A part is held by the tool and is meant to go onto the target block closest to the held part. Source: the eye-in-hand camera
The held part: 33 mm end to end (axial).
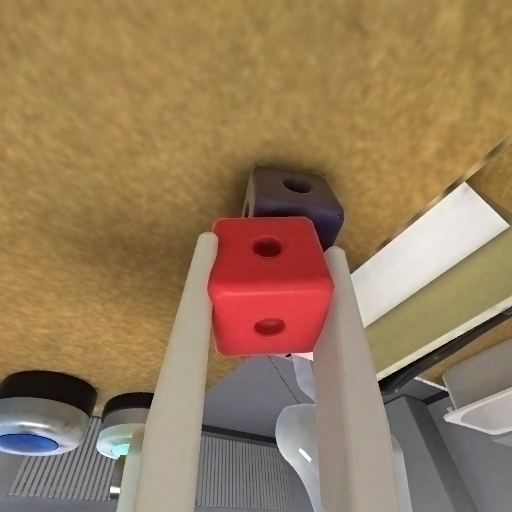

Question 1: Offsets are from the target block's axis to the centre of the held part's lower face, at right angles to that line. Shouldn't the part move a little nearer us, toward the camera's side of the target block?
No
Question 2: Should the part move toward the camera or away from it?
away
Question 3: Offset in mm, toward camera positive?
3.0 mm
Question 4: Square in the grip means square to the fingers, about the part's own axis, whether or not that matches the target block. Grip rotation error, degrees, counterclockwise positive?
+9°
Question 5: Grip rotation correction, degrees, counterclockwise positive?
-9°
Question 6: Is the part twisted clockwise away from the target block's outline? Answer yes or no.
No
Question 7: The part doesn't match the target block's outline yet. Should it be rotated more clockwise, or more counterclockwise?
It should be rotated more clockwise.
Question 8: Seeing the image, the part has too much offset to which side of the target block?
The left
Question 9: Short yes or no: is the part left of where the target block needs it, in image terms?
Yes
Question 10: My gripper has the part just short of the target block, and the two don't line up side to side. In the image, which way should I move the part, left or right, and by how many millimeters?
Right, 11.6 mm
